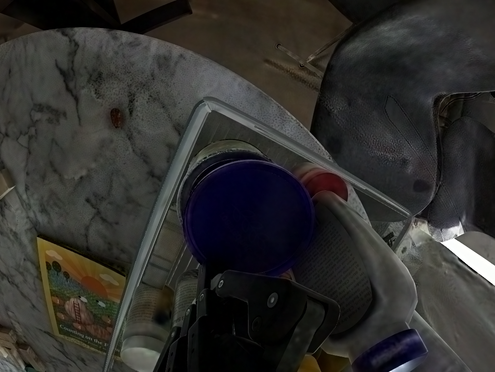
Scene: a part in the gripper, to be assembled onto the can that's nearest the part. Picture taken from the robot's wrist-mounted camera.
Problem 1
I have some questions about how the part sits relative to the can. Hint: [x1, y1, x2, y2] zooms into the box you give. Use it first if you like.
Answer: [150, 90, 360, 300]
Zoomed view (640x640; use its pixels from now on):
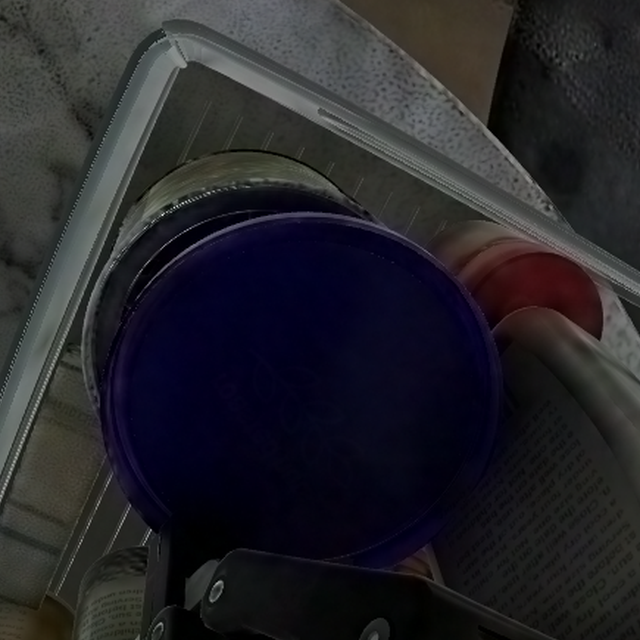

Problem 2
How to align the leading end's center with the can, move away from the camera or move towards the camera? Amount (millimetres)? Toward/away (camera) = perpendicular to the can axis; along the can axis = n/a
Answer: Towards, 6.1 mm

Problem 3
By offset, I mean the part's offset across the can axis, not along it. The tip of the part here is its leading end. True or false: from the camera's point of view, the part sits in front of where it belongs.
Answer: False

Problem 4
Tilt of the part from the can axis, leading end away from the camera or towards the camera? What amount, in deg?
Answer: Away, 2.7 degrees

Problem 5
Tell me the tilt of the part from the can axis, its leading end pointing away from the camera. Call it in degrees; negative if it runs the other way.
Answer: 2.7

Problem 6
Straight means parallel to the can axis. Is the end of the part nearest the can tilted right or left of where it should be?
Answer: right

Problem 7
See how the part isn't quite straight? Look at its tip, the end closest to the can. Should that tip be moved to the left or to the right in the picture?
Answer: Left

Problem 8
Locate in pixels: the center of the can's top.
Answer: (261, 359)

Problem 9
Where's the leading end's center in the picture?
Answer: (302, 407)

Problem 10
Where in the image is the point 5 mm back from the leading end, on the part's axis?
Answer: (303, 416)

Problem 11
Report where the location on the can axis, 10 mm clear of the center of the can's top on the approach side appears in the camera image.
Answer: (265, 376)

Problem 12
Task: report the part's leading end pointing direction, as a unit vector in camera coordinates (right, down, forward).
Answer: [-0.07, -0.26, 0.96]

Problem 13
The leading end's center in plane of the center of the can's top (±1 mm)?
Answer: No

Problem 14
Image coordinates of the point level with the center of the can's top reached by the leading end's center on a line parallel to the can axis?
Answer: (291, 375)
